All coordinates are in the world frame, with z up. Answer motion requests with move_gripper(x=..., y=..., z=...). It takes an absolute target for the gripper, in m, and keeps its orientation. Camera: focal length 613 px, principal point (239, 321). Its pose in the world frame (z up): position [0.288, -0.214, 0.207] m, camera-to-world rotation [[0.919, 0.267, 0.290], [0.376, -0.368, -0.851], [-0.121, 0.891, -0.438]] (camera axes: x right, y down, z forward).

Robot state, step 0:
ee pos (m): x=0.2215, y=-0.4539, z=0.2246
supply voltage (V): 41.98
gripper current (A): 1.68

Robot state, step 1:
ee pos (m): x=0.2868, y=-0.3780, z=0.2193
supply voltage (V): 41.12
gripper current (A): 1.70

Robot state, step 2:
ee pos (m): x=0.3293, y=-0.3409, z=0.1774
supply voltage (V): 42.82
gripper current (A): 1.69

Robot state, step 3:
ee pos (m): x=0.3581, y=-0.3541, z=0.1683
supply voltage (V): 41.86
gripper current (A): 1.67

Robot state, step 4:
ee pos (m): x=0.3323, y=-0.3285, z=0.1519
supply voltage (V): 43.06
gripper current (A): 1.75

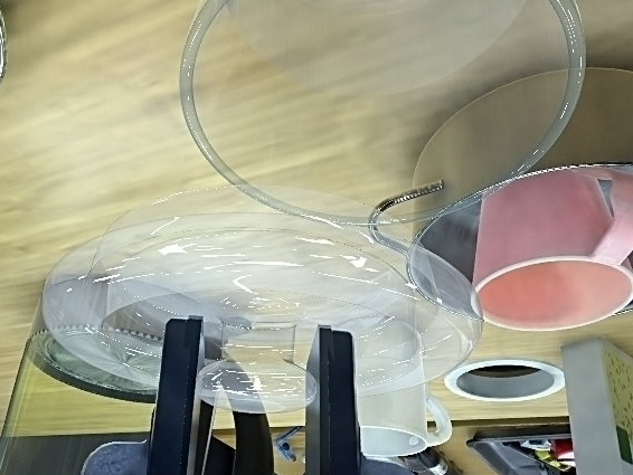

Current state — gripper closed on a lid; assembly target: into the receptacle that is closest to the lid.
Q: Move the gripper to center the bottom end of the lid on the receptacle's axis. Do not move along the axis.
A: move_gripper(x=0.3458, y=-0.3089, z=0.1519)
